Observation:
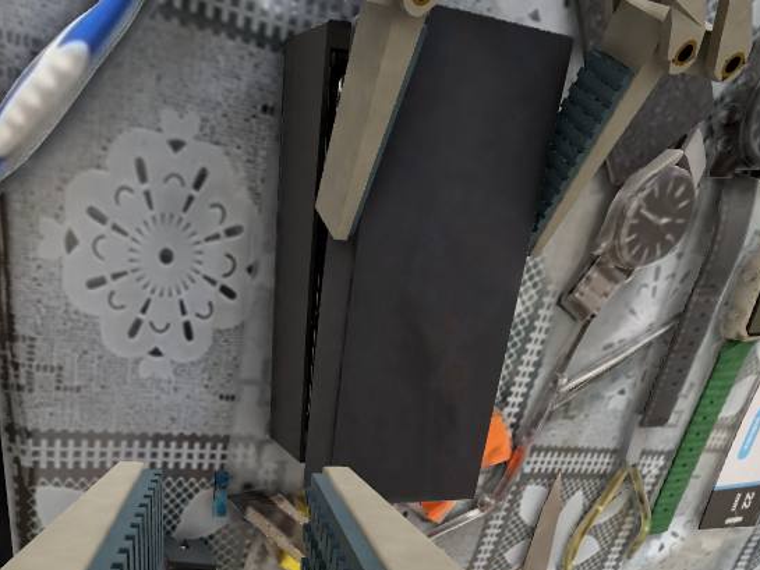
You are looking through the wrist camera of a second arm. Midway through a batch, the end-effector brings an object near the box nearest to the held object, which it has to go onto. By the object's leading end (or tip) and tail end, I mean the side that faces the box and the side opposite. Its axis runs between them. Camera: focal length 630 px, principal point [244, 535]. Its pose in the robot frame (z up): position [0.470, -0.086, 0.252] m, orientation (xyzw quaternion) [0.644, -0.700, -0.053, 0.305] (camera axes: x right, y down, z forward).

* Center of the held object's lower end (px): [404, 289]
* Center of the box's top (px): [382, 274]
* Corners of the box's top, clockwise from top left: [324, 17], [489, 35], [421, 447], [296, 465]
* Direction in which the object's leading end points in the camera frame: [-0.31, -0.39, 0.87]
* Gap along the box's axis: 12 mm
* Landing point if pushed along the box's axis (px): [387, 285]
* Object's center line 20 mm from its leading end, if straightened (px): [437, 298]

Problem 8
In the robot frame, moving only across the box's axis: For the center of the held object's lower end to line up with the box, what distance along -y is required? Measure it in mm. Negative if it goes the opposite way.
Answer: -3

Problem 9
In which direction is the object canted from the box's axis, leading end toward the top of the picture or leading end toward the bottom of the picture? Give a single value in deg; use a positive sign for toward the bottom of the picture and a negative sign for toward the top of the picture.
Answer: 5

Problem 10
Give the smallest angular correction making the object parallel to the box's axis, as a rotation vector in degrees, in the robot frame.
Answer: [3, -5, 0]

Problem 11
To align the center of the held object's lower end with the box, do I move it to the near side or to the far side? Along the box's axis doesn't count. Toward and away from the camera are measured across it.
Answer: Near side

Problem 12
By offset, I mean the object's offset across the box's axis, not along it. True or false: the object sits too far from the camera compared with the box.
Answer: True

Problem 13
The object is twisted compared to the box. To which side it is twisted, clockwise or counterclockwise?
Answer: Clockwise

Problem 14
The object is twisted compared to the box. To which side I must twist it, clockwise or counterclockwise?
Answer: Counterclockwise

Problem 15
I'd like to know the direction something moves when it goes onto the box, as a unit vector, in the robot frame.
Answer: [0.00, 0.00, -1.00]

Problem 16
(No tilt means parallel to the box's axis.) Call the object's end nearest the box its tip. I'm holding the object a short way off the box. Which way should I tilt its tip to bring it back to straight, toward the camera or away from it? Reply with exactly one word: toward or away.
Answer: toward

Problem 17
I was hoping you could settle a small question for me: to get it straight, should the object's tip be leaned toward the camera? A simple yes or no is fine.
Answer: Yes

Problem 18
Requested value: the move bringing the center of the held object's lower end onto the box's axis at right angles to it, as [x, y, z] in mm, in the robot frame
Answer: [3.8, 2.7, 0.0]
